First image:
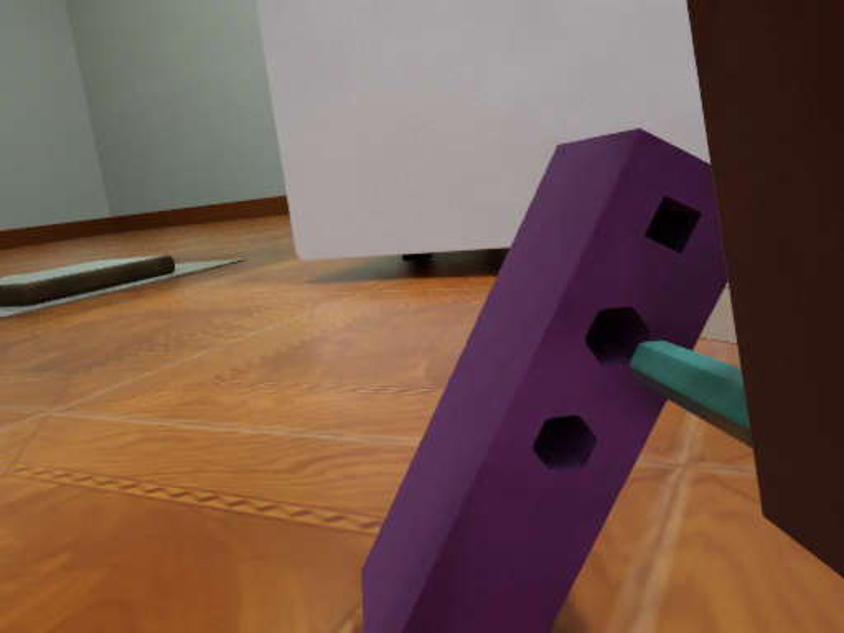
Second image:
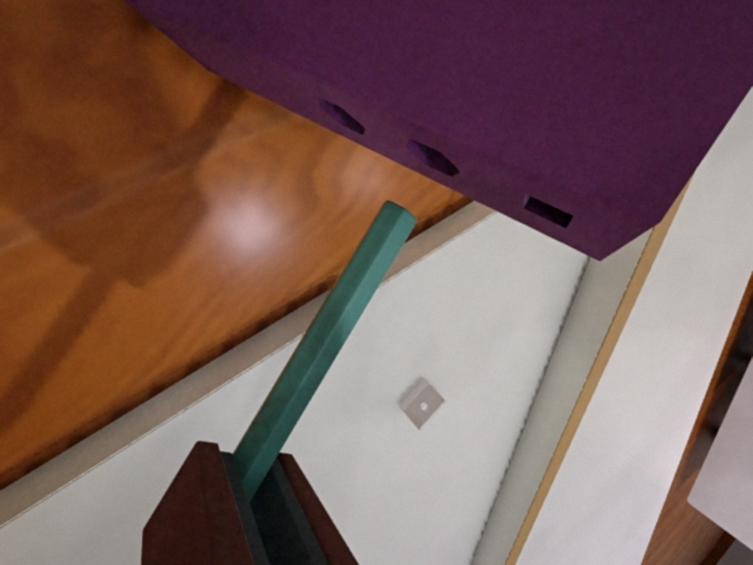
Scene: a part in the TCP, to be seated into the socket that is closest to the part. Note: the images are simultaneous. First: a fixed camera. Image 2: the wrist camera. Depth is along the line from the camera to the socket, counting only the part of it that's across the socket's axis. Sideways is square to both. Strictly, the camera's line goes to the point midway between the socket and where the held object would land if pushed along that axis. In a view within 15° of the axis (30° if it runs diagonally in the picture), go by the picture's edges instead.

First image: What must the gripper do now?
Swing the part's tail end 7° away from the camera, pivoting on its leading end. Move the part 0.28 cm towards the camera. Then slide it straight in.
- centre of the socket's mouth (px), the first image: (617, 336)
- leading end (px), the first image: (652, 362)
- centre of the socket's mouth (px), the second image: (431, 158)
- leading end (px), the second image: (400, 210)
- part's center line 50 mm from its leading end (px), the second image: (278, 414)
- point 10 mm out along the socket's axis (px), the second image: (406, 202)
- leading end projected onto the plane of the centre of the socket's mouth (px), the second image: (429, 161)
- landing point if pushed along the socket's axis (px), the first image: (626, 347)
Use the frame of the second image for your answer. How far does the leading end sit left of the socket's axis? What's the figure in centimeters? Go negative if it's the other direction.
0.01
